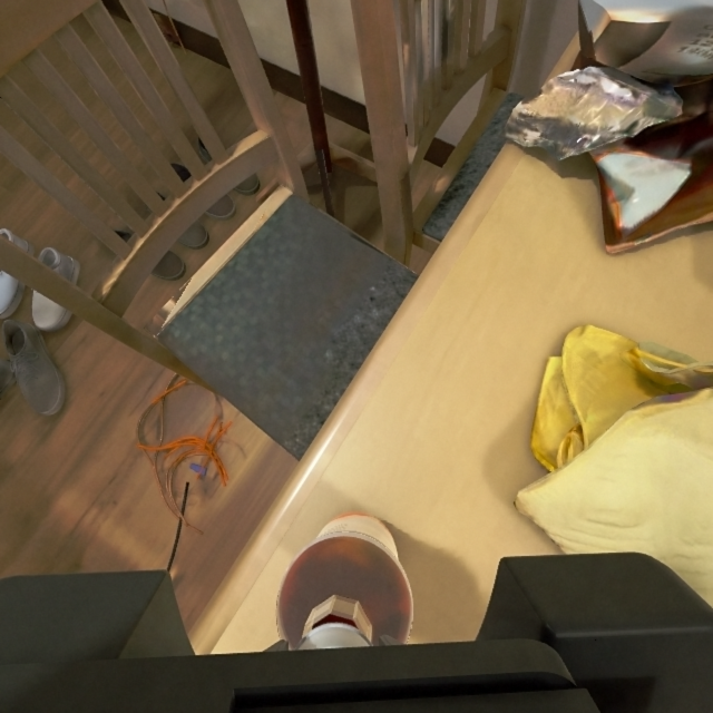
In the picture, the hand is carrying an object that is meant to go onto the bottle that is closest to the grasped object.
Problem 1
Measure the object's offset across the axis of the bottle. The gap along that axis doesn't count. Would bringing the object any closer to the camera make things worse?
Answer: No
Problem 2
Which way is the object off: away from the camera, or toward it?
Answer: away
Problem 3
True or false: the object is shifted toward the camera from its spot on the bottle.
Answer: False
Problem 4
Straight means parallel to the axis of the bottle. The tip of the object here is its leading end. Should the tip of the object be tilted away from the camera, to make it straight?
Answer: No
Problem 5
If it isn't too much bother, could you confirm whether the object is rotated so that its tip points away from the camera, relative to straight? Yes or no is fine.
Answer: Yes
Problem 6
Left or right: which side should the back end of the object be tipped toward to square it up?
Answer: Left
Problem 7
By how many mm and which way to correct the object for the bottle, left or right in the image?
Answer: 2.1 mm left
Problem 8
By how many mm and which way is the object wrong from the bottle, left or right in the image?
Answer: 2.1 mm right
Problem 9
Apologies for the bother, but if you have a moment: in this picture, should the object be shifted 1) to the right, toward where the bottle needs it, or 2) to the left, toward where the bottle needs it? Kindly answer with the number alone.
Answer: 2
